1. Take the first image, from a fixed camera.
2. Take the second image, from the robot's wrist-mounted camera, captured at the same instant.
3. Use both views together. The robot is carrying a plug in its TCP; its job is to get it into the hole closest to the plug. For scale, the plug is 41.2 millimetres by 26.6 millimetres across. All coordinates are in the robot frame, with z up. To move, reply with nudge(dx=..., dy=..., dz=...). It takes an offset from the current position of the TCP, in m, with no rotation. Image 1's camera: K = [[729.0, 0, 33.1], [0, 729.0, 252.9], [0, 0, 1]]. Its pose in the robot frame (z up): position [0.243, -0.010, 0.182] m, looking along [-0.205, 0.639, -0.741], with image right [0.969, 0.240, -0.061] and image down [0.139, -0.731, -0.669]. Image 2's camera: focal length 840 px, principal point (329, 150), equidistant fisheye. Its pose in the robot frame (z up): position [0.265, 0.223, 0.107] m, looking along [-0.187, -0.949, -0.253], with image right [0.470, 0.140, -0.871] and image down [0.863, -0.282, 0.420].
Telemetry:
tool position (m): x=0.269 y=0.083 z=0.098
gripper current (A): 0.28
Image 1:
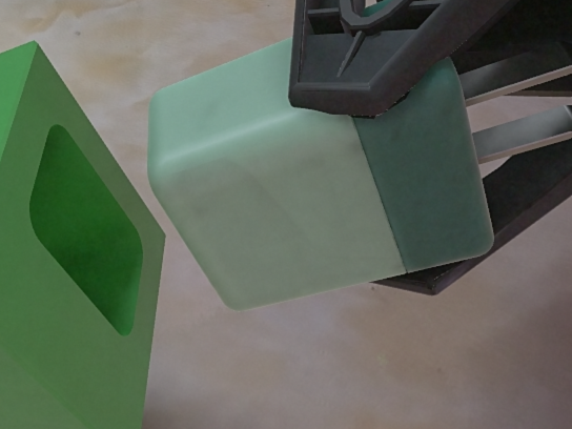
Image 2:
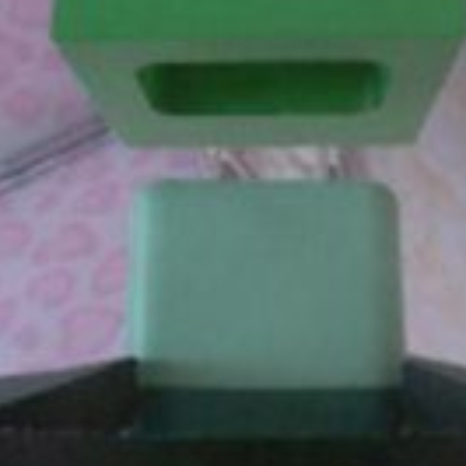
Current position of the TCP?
x=0.269 y=0.083 z=0.098
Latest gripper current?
0.28 A
